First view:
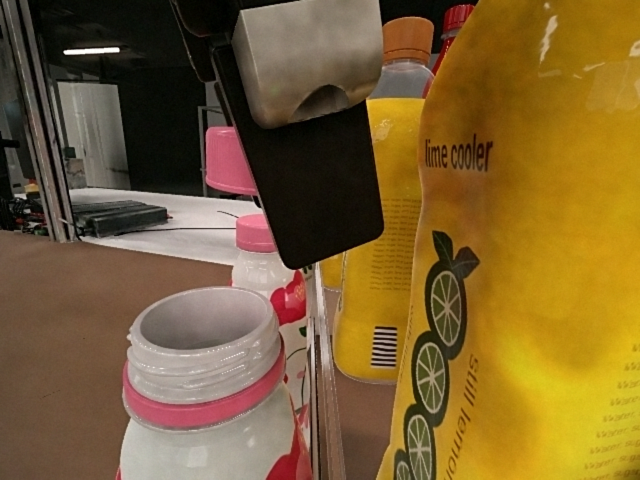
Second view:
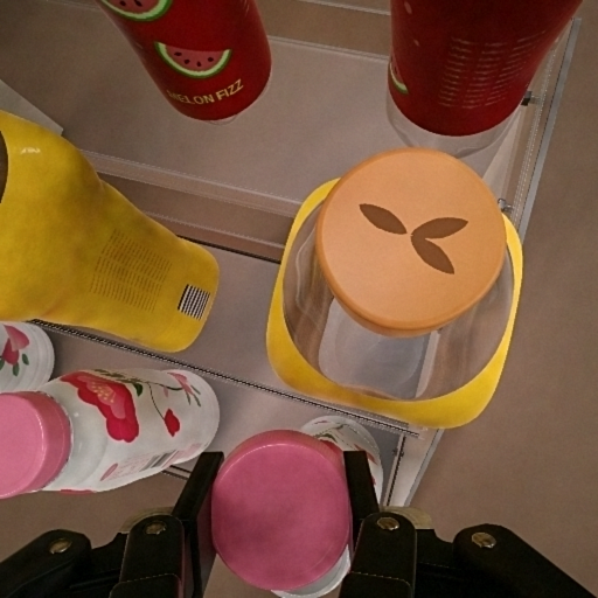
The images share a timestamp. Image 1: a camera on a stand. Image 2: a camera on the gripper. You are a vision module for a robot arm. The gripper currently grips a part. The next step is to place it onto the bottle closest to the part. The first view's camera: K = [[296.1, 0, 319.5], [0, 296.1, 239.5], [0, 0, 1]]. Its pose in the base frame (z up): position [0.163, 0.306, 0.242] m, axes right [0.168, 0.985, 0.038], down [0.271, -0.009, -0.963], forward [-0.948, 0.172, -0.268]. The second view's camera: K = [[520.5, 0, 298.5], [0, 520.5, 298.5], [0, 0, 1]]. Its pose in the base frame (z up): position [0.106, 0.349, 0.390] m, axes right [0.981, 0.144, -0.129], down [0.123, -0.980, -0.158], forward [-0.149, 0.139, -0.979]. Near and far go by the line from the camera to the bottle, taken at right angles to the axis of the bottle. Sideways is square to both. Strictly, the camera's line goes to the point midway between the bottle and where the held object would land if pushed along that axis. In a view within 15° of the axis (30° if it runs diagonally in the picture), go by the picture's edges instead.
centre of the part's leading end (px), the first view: [291, 178]
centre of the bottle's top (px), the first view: [207, 312]
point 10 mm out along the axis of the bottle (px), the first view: [205, 277]
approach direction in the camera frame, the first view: [-0.04, 0.96, 0.27]
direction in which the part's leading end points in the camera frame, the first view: [-0.02, 0.93, 0.37]
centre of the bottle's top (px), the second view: [298, 547]
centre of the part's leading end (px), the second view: [282, 502]
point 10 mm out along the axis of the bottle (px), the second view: [294, 556]
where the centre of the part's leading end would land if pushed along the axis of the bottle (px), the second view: [298, 480]
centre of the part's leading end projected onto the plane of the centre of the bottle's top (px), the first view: [290, 303]
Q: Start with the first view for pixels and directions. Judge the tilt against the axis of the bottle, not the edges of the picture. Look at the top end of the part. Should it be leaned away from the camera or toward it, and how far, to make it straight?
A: Away from the camera, 6 degrees
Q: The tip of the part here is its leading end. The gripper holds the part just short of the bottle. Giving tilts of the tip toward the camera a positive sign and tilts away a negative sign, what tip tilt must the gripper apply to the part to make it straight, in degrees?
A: +6°
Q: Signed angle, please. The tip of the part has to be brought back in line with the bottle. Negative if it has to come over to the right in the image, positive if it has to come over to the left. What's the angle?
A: 2°
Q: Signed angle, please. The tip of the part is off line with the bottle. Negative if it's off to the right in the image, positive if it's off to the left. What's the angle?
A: -2°
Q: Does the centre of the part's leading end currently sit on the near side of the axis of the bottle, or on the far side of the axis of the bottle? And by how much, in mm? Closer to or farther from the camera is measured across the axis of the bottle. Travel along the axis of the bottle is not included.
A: 1.9 mm to the far side
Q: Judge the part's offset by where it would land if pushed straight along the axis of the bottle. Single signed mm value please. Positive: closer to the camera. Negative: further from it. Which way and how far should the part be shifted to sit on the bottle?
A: 1.9
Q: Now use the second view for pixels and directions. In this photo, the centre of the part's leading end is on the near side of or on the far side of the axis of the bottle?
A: near side
